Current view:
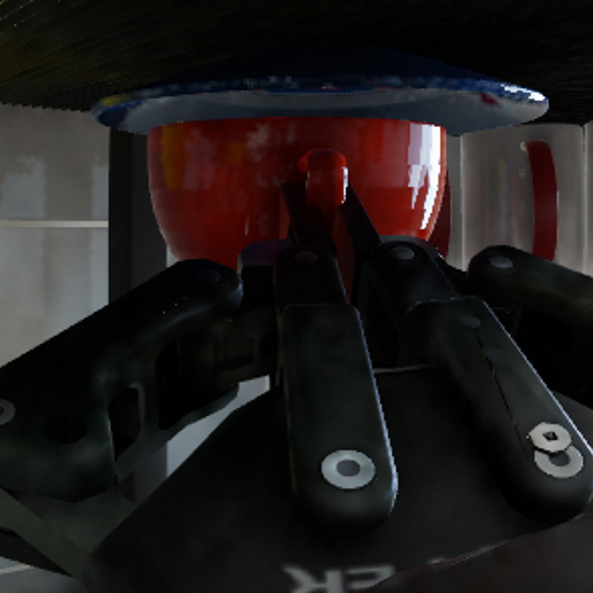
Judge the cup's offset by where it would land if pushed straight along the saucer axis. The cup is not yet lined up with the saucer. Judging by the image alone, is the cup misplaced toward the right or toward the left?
Toward the left
